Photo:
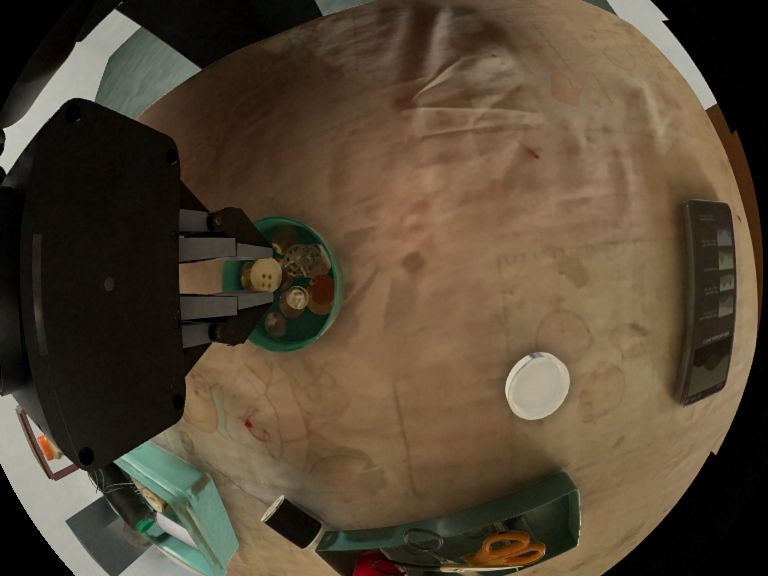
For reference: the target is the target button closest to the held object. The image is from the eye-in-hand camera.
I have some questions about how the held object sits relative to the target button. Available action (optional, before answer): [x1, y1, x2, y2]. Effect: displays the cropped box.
[240, 210, 350, 320]
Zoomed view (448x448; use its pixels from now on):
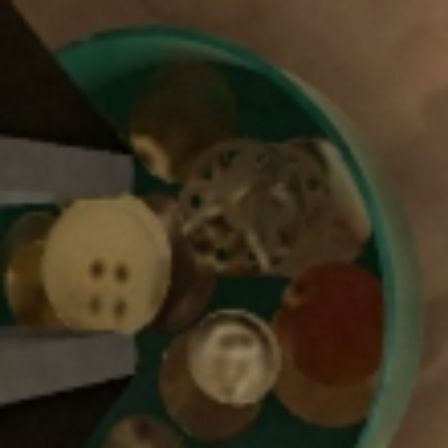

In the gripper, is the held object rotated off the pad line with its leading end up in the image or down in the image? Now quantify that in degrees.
Can't tell exactly from this view: probably between 24° up and 9° down. I'd look again from closer, or from another side.

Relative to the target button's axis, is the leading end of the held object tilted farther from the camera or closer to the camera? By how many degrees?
12° farther

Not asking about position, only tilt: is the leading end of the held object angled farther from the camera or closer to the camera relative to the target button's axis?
Farther

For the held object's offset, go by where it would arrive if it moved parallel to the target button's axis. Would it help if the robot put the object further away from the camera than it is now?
Yes

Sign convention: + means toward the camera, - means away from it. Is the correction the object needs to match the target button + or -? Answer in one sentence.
The correction is -.
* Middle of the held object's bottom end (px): [111, 266]
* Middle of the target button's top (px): [152, 263]
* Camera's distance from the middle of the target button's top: 19.6 cm
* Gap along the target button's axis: 27.0 mm
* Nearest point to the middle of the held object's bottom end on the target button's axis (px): [58, 269]
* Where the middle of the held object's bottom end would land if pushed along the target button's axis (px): [200, 260]
